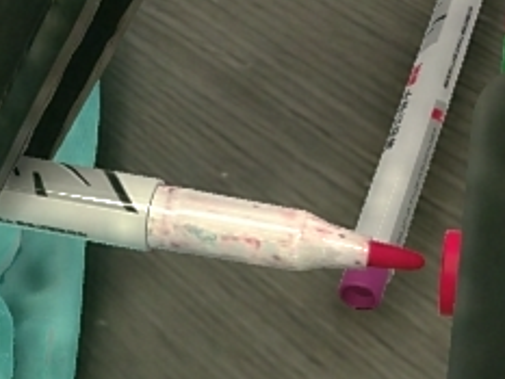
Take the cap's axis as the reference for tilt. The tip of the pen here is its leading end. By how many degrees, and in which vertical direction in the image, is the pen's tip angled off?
5.3° down
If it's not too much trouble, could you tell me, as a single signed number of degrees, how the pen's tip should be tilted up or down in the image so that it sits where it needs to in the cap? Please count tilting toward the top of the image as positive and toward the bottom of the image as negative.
+5.3°
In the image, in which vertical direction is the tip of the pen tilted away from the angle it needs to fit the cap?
Down
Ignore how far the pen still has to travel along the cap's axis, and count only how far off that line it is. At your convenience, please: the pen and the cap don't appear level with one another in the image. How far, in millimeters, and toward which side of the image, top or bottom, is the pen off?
Toward the top, 1 mm
